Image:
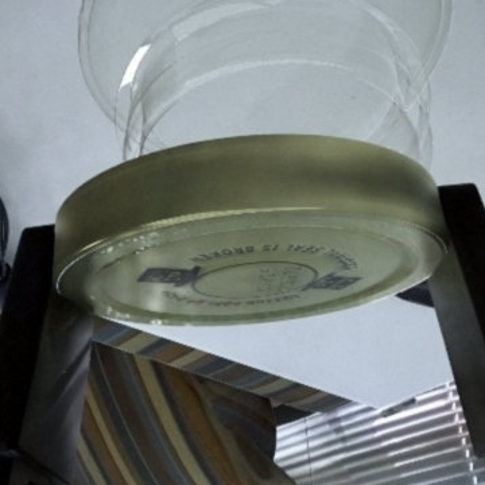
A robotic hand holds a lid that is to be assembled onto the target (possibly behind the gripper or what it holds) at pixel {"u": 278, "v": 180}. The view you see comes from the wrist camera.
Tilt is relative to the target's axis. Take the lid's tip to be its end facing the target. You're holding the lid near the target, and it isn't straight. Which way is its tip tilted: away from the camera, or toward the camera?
toward

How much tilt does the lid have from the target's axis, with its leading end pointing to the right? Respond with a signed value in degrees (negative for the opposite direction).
-1

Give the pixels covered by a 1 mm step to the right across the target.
5.3

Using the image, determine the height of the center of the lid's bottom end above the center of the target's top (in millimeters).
10 mm

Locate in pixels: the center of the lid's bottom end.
(247, 226)

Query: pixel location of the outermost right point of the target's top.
(434, 166)

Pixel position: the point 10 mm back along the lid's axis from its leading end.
(252, 280)

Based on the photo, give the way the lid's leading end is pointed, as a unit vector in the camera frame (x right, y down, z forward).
[-0.08, -0.89, 0.45]

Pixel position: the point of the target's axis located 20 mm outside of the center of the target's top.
(288, 270)
